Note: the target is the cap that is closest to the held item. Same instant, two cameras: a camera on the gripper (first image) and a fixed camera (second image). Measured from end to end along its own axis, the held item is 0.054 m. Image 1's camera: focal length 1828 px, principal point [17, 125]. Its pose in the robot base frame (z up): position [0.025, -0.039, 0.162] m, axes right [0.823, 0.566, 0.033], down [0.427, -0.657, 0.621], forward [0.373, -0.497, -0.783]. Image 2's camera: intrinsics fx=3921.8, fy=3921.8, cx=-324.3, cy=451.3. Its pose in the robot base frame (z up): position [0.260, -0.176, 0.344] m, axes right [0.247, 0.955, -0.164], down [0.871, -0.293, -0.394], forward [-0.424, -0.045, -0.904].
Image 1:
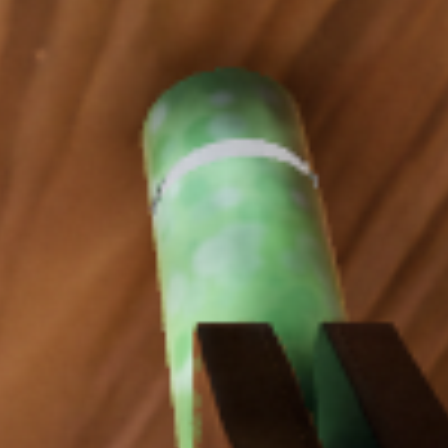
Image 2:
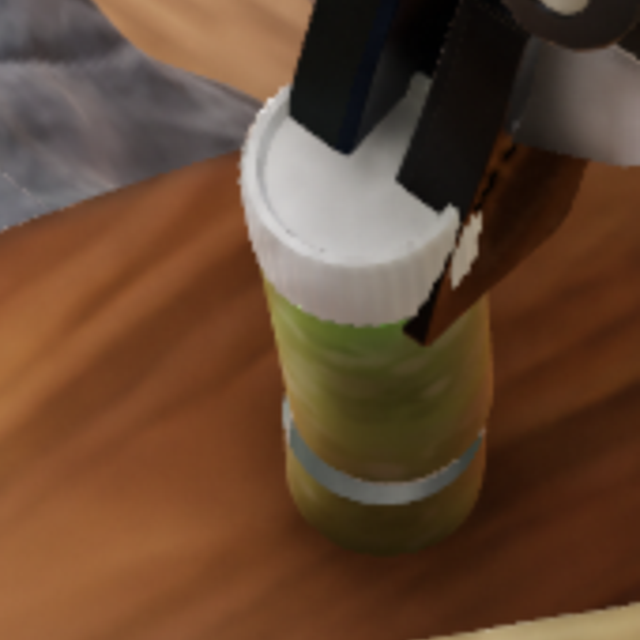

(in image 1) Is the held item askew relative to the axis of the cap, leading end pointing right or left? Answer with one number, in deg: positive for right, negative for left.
1
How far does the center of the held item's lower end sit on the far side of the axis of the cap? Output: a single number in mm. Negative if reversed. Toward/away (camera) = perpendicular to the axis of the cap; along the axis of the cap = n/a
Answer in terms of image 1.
-2
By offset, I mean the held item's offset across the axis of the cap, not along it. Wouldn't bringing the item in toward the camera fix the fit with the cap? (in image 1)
No
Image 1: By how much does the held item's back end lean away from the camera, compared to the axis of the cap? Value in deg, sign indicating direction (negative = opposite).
4
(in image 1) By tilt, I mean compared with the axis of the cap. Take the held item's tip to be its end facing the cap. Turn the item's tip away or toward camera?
away
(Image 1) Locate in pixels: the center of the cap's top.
[230, 178]
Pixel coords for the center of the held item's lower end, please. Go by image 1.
[233, 187]
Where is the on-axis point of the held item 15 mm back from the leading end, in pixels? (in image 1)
[251, 289]
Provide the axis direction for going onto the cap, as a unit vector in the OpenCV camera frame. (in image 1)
[-0.03, -0.62, 0.78]
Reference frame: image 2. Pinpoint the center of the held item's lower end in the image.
[392, 406]
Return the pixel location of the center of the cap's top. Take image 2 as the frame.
[384, 434]
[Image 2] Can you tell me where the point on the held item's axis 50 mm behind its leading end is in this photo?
[369, 183]
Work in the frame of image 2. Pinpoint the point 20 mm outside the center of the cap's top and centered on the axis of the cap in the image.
[384, 342]
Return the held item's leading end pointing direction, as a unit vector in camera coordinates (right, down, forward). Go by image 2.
[0.20, 0.34, 0.92]
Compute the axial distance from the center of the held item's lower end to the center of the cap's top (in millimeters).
3 mm
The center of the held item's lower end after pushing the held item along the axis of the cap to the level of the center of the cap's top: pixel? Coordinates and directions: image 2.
[392, 420]
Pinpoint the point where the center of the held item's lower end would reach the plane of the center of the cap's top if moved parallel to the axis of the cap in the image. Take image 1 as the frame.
[229, 167]
